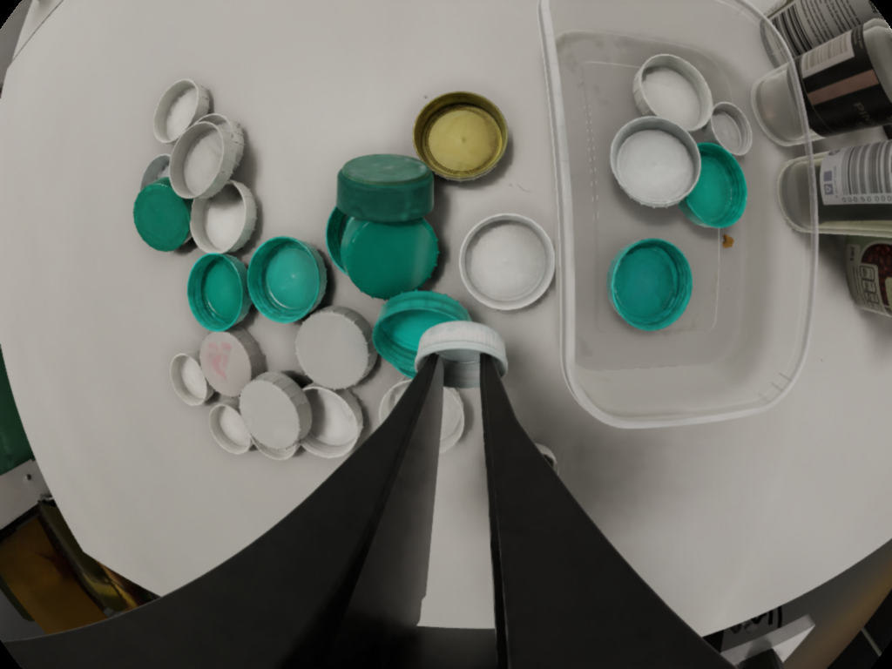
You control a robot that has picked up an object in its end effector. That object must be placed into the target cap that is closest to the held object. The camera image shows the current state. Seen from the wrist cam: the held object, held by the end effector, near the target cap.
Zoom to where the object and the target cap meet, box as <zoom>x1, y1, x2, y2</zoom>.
<zoom>280, 80, 640, 440</zoom>
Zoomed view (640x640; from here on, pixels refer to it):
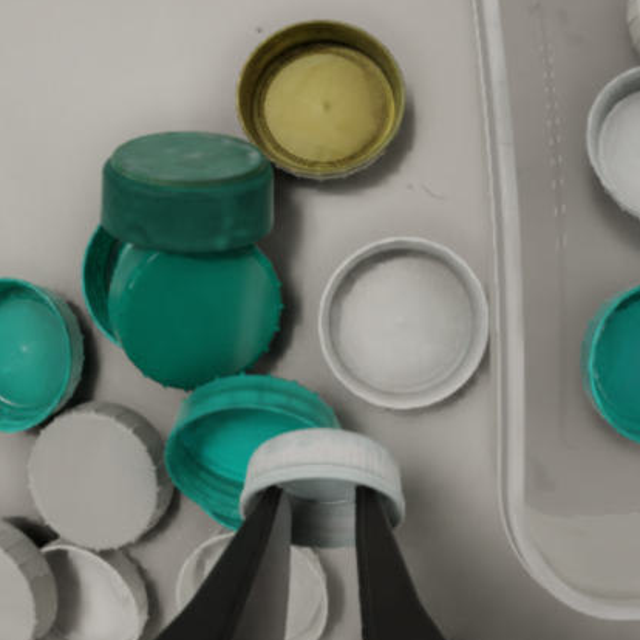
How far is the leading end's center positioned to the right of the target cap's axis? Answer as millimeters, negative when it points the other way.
14
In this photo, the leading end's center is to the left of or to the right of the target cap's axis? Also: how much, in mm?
Right, 14 mm
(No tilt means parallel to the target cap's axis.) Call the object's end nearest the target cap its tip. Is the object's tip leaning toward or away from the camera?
It's leaning toward the camera.
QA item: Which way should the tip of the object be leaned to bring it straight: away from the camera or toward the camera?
The tip should be leaned 9° away from the camera.
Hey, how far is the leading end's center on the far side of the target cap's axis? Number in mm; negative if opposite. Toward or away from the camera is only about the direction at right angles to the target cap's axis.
-27
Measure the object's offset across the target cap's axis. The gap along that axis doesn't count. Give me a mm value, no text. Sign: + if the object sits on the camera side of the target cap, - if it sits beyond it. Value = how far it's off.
27
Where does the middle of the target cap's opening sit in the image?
(253, 470)
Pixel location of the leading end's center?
(323, 464)
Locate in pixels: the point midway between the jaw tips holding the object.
(324, 496)
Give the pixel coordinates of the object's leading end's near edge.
(332, 423)
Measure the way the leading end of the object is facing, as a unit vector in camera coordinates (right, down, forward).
[0.05, -0.86, 0.51]
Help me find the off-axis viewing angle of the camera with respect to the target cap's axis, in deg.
52°
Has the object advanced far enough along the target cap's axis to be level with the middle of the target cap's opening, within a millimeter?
No
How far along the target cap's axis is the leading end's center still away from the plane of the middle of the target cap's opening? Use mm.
18 mm
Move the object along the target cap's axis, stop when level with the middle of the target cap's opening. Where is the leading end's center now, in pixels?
(327, 390)
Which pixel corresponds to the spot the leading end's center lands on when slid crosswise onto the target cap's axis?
(243, 539)
